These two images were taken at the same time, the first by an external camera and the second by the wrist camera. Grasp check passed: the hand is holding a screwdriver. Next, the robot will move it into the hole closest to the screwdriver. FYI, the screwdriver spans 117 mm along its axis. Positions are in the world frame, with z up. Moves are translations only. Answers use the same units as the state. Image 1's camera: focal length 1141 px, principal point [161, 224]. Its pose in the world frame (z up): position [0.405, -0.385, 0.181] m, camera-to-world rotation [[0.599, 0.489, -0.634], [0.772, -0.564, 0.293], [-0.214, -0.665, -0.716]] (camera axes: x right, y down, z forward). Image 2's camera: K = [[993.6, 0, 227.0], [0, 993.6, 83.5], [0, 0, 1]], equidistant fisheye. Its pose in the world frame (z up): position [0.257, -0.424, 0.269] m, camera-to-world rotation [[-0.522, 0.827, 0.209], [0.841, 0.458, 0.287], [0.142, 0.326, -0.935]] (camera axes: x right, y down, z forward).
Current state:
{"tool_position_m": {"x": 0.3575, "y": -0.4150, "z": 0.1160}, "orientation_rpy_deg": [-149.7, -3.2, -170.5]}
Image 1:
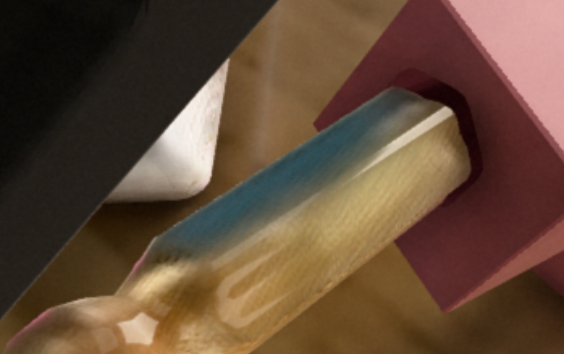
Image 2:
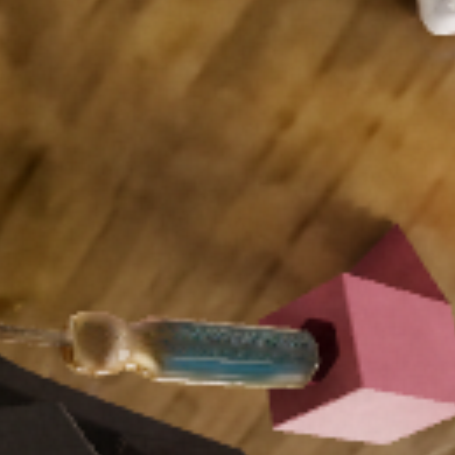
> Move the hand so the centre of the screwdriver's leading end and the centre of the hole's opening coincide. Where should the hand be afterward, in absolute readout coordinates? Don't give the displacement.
{"x": 0.3560, "y": -0.4141, "z": 0.1141}

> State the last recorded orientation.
[-149.7, -3.2, -170.5]

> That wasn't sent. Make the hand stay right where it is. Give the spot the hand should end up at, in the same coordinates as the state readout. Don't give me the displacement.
{"x": 0.3575, "y": -0.4150, "z": 0.1160}
